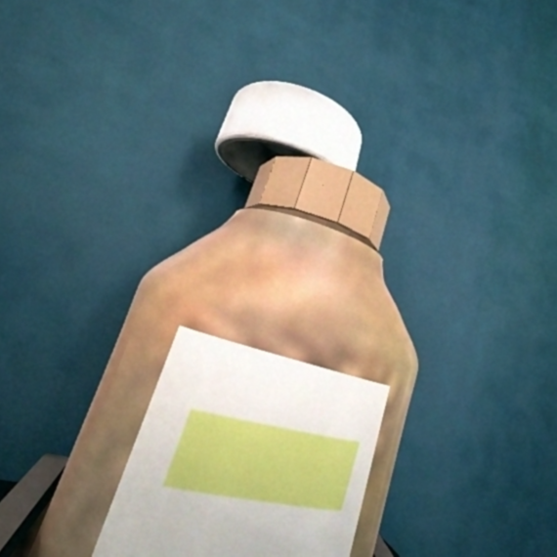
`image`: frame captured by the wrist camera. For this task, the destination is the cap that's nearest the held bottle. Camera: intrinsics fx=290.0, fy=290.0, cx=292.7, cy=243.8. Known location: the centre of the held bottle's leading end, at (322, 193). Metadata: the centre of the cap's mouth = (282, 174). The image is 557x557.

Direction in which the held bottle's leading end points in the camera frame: [0.31, -0.93, 0.19]
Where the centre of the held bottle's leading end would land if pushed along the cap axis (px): (327, 176)
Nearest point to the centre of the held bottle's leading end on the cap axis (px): (277, 189)
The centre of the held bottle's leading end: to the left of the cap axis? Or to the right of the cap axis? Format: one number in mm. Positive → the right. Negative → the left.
+12.4
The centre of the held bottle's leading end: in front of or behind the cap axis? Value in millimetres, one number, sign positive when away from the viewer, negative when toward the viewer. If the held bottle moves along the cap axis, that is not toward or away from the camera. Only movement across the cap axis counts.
-8.7
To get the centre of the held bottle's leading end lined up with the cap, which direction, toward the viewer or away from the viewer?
Away
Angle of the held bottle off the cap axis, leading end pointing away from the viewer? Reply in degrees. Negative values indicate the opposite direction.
+3
